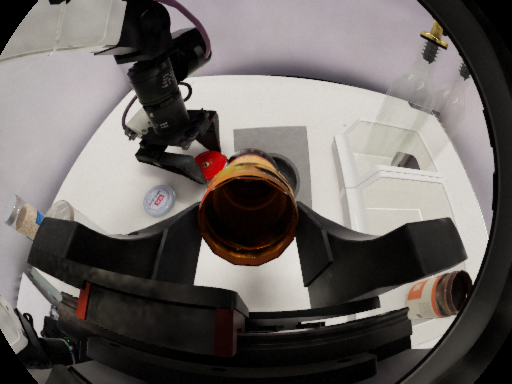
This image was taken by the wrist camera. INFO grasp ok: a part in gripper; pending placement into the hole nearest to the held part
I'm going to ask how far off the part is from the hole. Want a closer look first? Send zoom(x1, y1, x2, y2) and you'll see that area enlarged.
zoom(170, 80, 340, 250)
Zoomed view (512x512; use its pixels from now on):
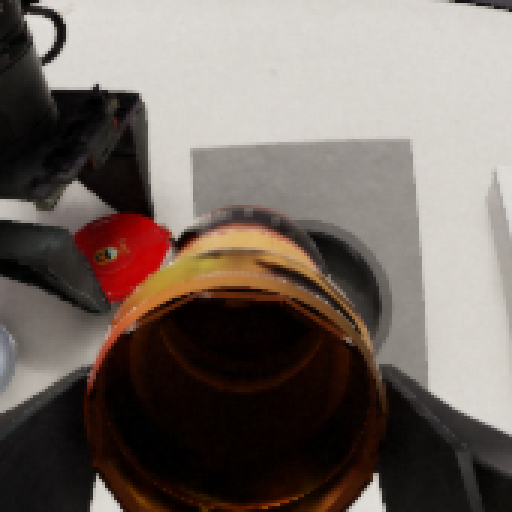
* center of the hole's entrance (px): (305, 307)
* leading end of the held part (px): (244, 283)
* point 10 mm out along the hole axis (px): (307, 307)
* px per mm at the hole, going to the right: 2.2
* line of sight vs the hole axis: 5 degrees
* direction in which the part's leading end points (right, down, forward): [-0.01, -0.31, 0.95]

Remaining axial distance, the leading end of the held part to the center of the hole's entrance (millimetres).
Unclear from nearly end-on: about 15 to 43 mm. A side view would settle it.
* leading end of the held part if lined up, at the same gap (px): (309, 307)
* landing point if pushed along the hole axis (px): (245, 284)

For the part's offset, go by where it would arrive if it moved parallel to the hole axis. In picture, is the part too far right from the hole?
No

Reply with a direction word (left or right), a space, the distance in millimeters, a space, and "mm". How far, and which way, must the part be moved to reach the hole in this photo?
right 27.0 mm

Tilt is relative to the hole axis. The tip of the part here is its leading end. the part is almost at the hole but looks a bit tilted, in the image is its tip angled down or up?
its tip is angled up.

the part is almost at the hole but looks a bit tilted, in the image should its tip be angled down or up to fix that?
its tip should be angled down.

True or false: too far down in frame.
False
